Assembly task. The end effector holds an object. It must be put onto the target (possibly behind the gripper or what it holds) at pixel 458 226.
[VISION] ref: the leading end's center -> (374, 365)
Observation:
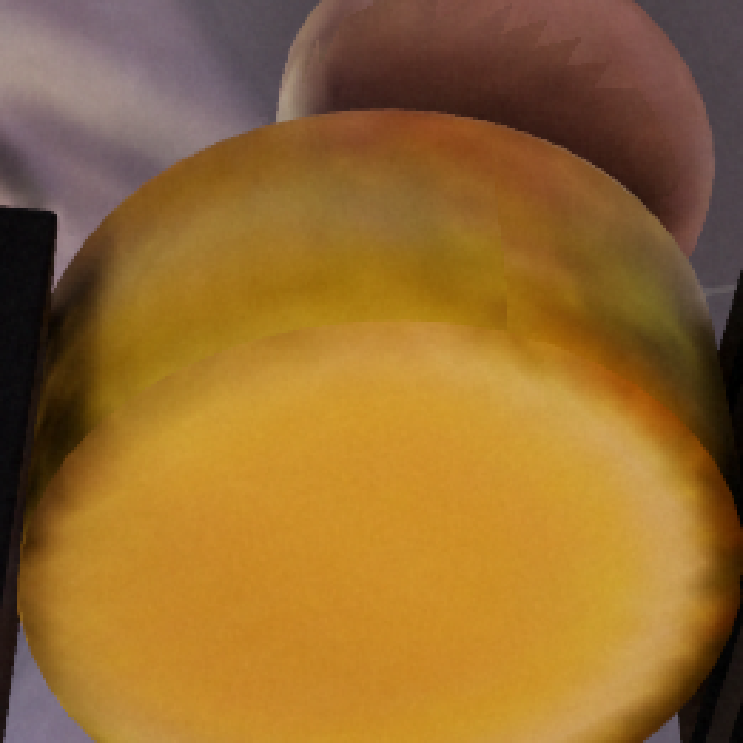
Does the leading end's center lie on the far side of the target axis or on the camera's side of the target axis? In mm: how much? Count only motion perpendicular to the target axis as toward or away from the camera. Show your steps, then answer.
Leading end at (374, 365), target at (458, 226)
Gap along the axis ≈ 11.9 mm
Pushed straight on, it lands at (445, 217)
Its miss has a component of 2.6 px towards the camera
Scale that way ≈ 14.7 px/mm
Offset = 2.6 / 14.7 = 0.2 mm
Final answer: camera's side, 0.2 mm
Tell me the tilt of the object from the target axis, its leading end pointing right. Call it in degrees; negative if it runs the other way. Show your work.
Leading end at (374, 365)
10 mm back along its center line: (375, 521)
If it were straight, that would be at (304, 511)
The difference has a component of 68.4 px right
At about 22.72 px/mm, that's 68.4 / 22.72 = 3.0 mm
Its back end leans asin(3.0 / 10) = 17° that way, so its leading end points left
Final answer: -17
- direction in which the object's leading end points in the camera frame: [-0.02, -0.48, 0.88]
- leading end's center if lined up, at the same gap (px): (388, 375)
